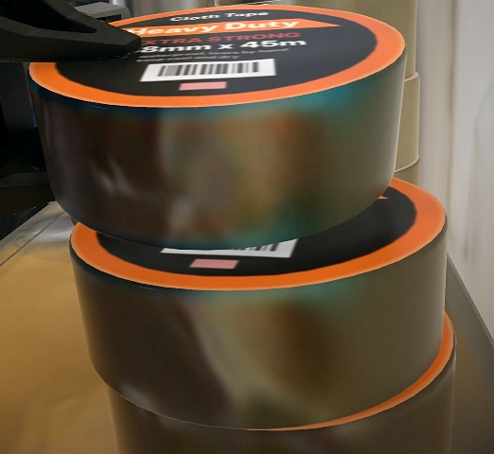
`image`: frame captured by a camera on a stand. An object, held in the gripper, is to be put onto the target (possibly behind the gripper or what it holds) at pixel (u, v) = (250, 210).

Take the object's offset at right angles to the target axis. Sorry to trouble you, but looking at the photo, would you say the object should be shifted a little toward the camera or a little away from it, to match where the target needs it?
toward
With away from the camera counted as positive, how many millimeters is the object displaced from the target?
21.4 mm
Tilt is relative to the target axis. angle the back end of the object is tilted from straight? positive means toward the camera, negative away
+11°
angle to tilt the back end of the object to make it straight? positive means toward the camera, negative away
-11°
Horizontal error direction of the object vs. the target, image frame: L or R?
L
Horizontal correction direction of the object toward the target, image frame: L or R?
R
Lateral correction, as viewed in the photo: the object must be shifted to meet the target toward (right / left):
Right
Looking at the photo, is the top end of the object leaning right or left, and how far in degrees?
Right, 2°
